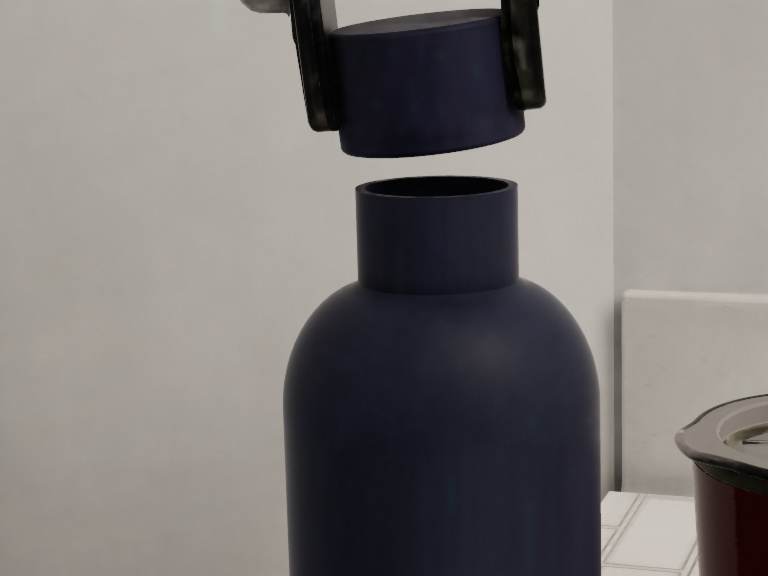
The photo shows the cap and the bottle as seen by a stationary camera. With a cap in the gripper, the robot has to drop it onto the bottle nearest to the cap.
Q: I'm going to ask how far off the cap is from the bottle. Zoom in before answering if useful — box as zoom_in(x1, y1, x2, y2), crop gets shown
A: zoom_in(330, 0, 610, 280)
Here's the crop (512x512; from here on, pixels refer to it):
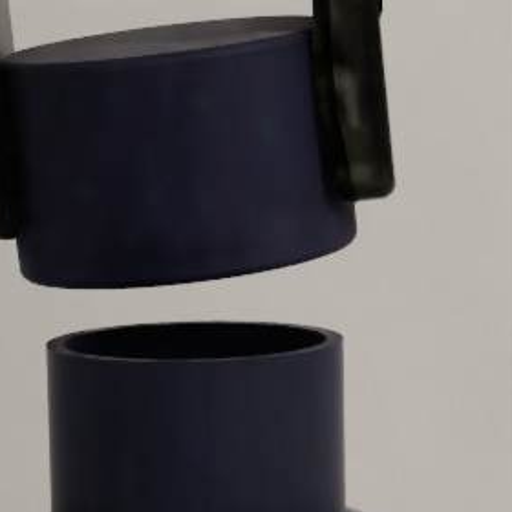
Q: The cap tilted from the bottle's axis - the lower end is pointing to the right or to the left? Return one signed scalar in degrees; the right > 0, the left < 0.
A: 5
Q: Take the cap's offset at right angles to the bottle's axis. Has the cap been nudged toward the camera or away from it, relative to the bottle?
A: Away from it
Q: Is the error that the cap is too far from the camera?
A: Yes
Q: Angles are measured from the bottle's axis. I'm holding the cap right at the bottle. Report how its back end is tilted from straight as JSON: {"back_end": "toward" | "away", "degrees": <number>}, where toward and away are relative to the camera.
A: {"back_end": "toward", "degrees": 2}
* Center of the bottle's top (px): x=194, y=340
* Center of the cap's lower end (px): x=189, y=258
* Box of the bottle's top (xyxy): [44, 320, 344, 361]
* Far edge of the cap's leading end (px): x=188, y=233
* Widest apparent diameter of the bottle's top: 301 px
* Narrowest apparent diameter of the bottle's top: 40 px
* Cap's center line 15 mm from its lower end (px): x=175, y=139
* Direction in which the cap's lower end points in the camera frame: [0.12, 0.97, 0.22]
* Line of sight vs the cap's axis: 81°
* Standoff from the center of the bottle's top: 0.0090 m
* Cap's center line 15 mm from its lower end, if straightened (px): x=186, y=137
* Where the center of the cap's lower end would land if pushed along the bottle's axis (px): x=190, y=329
